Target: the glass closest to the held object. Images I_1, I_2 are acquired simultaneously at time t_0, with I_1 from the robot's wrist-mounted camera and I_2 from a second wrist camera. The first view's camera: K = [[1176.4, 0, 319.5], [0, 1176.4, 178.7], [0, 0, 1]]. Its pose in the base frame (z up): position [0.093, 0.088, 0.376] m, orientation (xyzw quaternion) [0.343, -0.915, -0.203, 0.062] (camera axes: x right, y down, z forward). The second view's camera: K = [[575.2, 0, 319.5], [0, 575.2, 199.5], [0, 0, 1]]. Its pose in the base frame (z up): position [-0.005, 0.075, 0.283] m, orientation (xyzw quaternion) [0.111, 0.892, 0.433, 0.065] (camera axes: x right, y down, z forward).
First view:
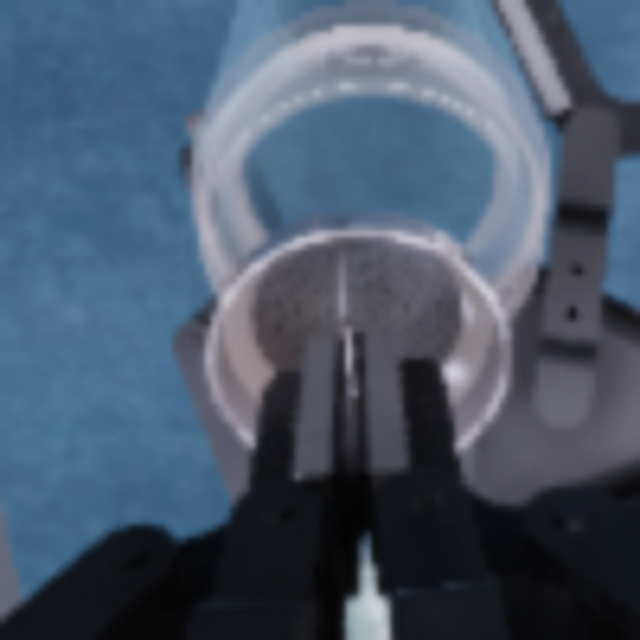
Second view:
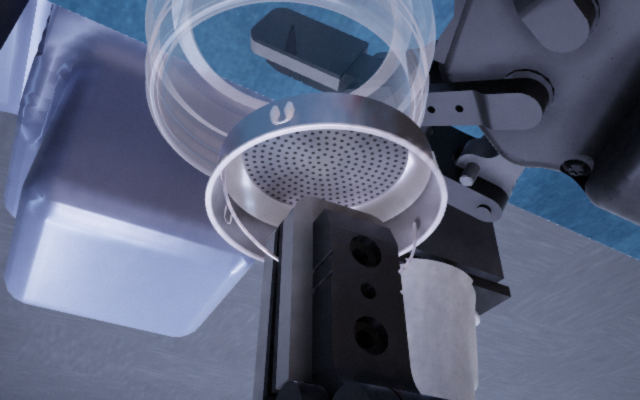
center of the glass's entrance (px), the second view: (286, 113)
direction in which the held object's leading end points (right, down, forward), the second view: [-0.01, -0.79, 0.62]
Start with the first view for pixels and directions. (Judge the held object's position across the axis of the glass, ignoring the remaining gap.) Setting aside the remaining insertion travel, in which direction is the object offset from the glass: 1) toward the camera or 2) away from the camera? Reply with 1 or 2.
2
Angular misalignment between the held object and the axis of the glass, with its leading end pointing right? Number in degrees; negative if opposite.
-0.9
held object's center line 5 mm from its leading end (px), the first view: (357, 331)
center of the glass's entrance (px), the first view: (370, 241)
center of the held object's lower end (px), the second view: (325, 159)
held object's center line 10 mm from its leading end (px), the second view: (325, 193)
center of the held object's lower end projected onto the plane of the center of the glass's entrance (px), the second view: (325, 141)
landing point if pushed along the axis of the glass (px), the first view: (357, 300)
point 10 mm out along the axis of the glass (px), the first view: (371, 268)
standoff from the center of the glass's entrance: 5.6 mm
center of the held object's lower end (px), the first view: (357, 316)
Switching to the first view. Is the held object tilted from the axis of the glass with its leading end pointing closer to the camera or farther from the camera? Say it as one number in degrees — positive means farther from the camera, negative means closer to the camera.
-1.4
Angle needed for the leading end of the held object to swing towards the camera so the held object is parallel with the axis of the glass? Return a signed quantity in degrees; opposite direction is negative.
-1.4
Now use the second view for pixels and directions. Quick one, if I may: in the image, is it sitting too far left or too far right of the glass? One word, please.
right
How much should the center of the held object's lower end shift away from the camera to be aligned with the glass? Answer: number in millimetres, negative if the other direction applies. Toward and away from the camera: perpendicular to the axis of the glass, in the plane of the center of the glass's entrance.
-8.3
